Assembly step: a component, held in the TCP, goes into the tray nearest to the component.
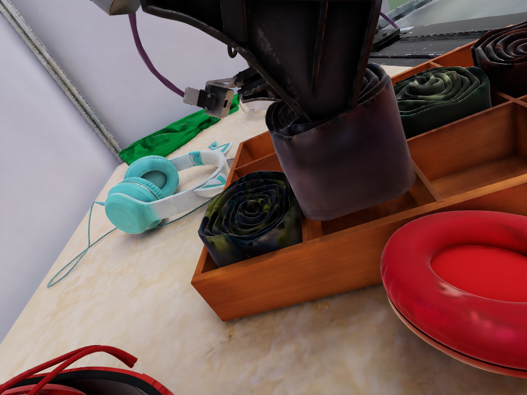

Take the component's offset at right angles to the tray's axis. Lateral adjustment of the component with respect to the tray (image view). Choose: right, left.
Right
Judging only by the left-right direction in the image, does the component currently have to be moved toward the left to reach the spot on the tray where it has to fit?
No
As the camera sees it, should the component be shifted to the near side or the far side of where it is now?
the near side
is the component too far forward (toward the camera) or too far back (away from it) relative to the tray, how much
too far back, 8.0 mm
